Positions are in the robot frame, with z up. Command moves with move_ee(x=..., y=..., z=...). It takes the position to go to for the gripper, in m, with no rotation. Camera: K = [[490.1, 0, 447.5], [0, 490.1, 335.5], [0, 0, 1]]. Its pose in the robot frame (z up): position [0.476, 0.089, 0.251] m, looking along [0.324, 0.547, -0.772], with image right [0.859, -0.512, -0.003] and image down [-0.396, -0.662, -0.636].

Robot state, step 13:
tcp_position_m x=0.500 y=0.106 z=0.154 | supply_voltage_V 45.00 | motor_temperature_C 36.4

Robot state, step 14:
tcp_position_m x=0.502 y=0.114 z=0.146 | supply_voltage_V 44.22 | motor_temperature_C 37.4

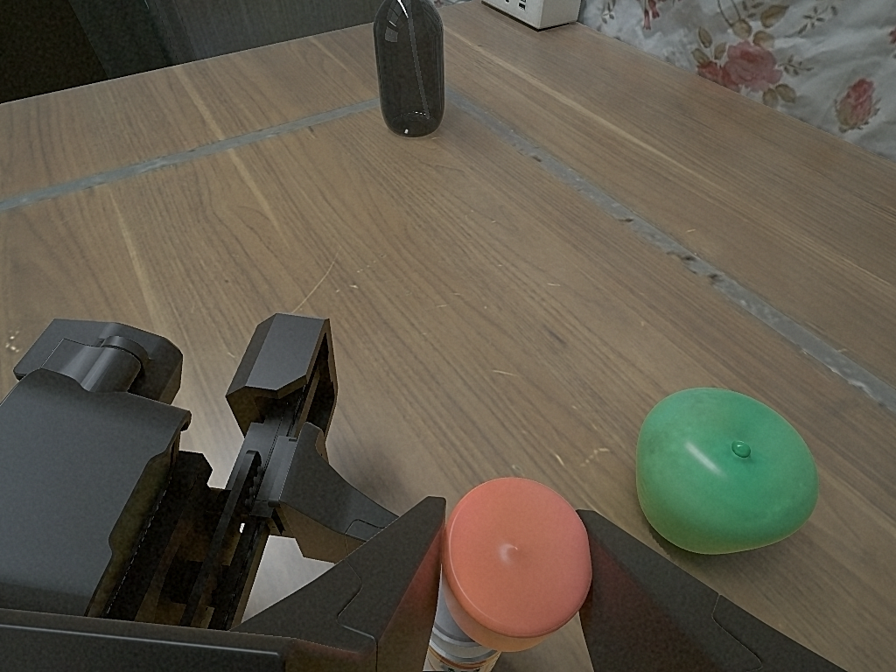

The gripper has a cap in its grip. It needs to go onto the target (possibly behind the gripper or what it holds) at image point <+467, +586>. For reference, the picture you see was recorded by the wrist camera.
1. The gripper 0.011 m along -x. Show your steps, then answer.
Now at x=0.502 y=0.114 z=0.146
Move by x=-0.011 y=0.000 z=0.000
x: 0.502 - 0.011 = 0.491
y: 0.114 + 0.000 = 0.114
z: 0.146 + 0.000 = 0.146
Answer: move_ee(x=0.491, y=0.114, z=0.146)
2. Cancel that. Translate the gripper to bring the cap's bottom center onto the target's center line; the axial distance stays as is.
move_ee(x=0.496, y=0.119, z=0.146)
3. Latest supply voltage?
44.22 V
